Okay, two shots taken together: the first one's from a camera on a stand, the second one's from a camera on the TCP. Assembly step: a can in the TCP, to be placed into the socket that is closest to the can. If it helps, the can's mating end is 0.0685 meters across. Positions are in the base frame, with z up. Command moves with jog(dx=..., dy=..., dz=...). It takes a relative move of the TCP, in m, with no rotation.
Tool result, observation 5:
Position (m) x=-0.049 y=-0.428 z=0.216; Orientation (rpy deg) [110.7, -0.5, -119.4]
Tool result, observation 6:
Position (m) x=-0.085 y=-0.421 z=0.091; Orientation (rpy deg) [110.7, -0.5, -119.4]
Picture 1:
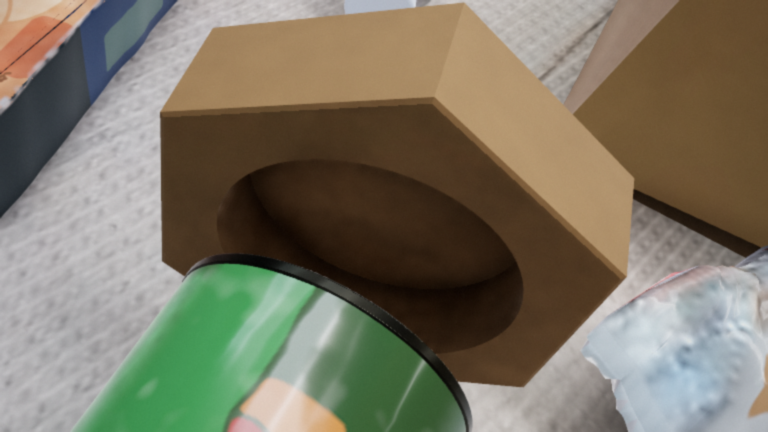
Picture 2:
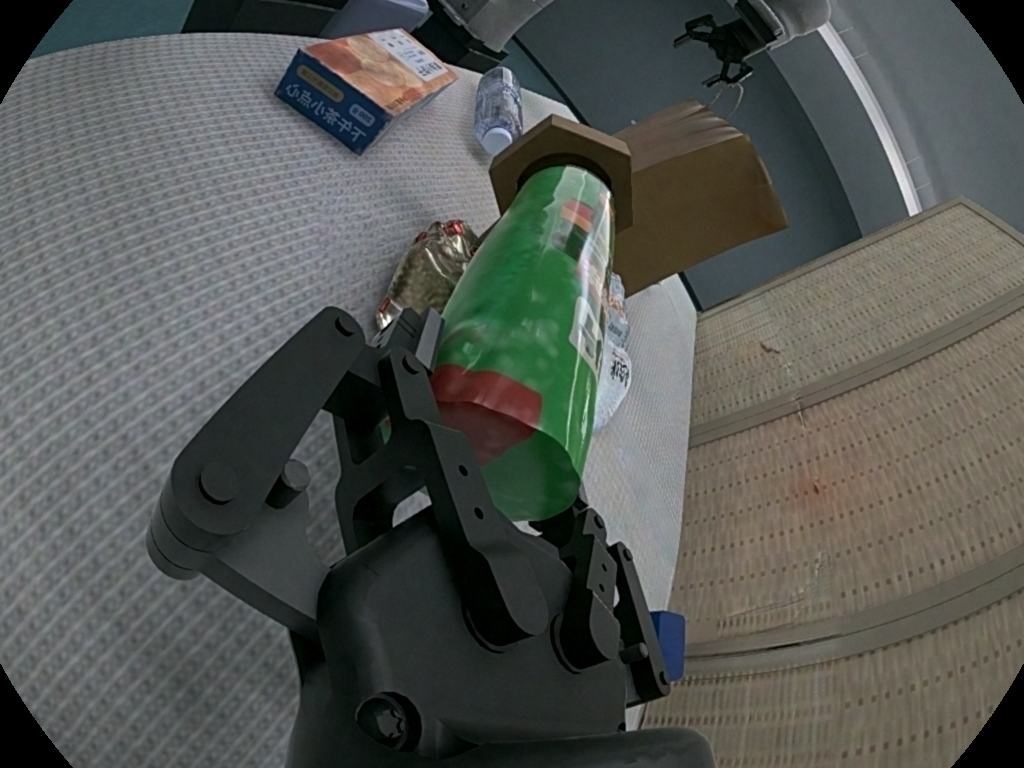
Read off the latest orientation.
[110.7, -0.5, -119.4]
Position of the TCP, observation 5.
x=-0.049 y=-0.428 z=0.216
